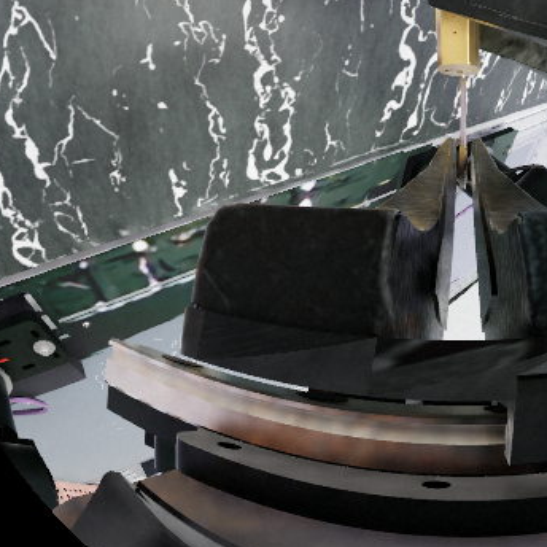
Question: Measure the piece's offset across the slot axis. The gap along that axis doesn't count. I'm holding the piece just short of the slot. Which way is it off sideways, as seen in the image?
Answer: Right.
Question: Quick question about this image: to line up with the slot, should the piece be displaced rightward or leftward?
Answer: It should be displaced leftward.
